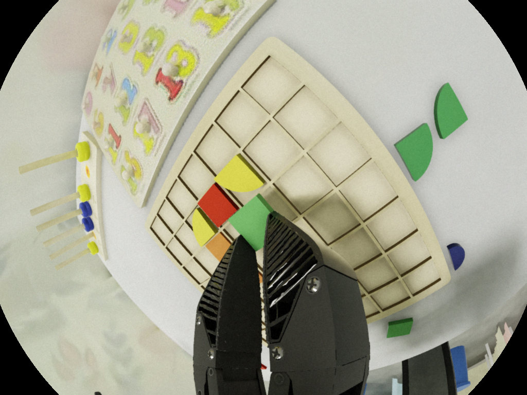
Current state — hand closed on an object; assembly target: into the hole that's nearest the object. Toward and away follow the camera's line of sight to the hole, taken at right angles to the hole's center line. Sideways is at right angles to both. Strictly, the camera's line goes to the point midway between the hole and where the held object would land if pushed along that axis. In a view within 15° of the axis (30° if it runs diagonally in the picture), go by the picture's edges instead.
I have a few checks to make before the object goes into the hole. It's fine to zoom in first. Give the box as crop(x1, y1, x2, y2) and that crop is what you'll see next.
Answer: crop(190, 150, 330, 290)
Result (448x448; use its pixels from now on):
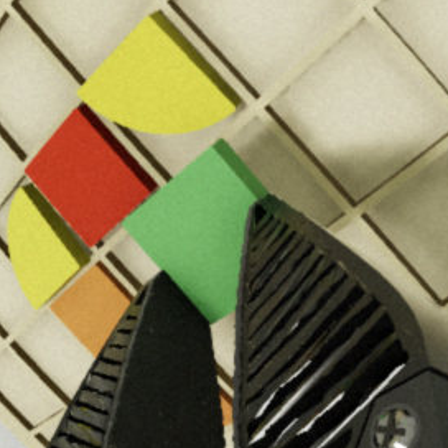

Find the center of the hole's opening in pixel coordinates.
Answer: [256, 202]

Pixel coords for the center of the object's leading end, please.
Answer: [220, 230]

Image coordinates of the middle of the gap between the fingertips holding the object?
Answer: [225, 241]

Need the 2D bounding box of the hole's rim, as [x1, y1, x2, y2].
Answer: [173, 113, 347, 280]

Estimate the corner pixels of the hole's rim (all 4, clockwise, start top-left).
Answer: [173, 190], [256, 113], [347, 214], [256, 280]

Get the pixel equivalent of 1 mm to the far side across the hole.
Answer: 4.0

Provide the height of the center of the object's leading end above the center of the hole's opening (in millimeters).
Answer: 20 mm

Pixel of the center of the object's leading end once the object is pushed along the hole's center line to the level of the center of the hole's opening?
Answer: [255, 189]

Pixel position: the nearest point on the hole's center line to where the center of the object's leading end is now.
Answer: [221, 245]

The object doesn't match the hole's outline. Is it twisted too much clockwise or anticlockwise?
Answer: clockwise

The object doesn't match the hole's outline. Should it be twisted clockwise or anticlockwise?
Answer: anticlockwise

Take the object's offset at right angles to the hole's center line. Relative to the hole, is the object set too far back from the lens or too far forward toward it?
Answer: Too far forward toward the lens, 2 mm.

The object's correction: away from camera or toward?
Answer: Away from the camera.

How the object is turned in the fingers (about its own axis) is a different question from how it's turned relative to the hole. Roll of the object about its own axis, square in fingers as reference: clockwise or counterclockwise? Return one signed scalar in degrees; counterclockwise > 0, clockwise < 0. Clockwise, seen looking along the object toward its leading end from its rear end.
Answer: 0

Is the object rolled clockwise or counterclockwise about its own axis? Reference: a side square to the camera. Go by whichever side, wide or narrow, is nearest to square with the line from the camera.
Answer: Clockwise

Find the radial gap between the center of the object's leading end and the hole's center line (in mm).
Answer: 3 mm
